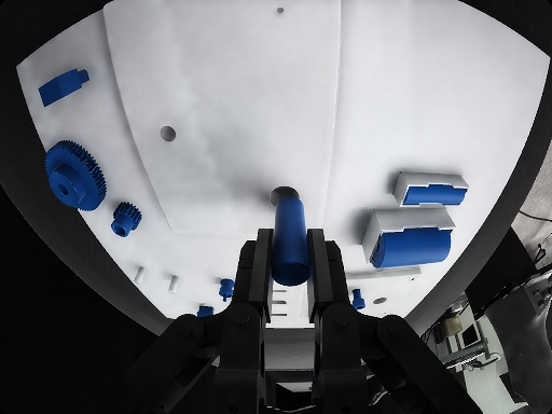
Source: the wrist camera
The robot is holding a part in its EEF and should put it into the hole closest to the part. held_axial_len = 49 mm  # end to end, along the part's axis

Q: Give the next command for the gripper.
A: Tilt the part's tail end 8° to the far side, pivoting on its leading end. Move the part 3.0 mm left and 4.7 mm to the near side. Then guide it straight in.
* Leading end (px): x=289, y=207
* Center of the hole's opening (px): x=284, y=198
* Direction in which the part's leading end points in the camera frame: [0.04, -0.56, 0.83]
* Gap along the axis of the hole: 3.1 mm
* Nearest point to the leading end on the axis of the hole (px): x=284, y=201
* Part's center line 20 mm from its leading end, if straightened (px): x=290, y=234
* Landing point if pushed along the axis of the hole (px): x=289, y=204
